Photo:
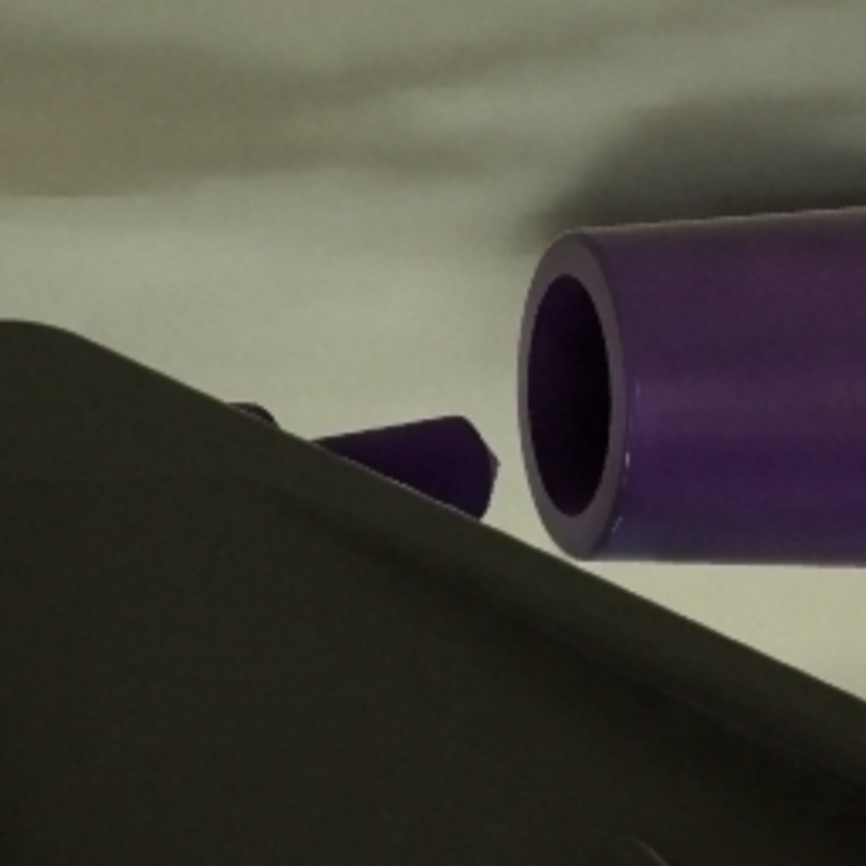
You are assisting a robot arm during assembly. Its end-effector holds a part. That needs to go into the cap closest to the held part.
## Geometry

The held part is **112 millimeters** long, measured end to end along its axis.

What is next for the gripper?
Tilt the part's back end 7° up in the image and 13° away from the camera, pivoting on its leading end. Move the part 3 mm up in the image. Then slide it straight in.
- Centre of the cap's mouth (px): (567, 395)
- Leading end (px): (500, 462)
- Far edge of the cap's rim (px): (527, 398)
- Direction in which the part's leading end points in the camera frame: [0.84, -0.14, 0.52]
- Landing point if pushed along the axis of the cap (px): (570, 459)
